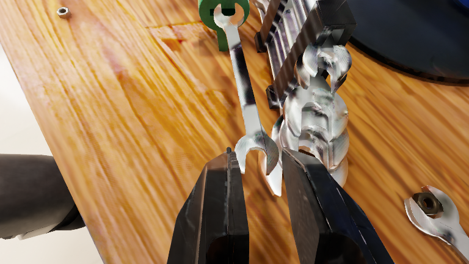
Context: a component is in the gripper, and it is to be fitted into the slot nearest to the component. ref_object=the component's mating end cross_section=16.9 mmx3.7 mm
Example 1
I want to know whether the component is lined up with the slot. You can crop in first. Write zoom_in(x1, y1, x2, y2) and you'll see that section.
zoom_in(180, 0, 300, 120)
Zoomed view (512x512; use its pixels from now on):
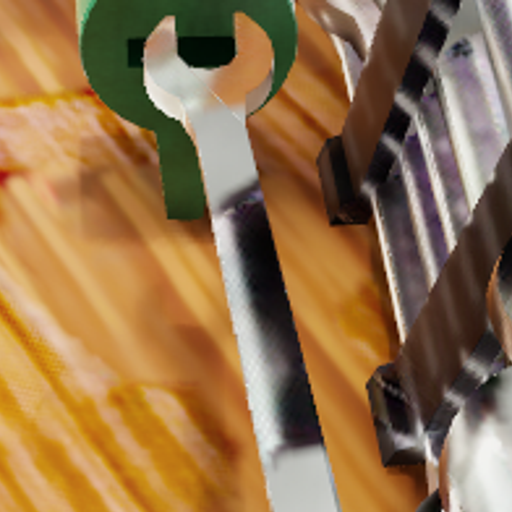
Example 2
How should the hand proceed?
Swing the component's back end 3° left, pivoting on its leading end. Twist it 3° clockwise, as seen from its back end. Shift the component 2 mm left and 11 mm away from the camera. Then push it straight in.
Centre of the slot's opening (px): [189, 51]
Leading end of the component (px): [201, 24]
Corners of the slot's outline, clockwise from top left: [126, 38], [253, 35], [250, 64], [127, 67]
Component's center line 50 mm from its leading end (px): [263, 328]
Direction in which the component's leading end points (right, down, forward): [-0.16, -0.90, 0.40]
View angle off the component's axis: 40°
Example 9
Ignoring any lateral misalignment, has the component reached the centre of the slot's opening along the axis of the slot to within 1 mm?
No
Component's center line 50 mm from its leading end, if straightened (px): [240, 328]
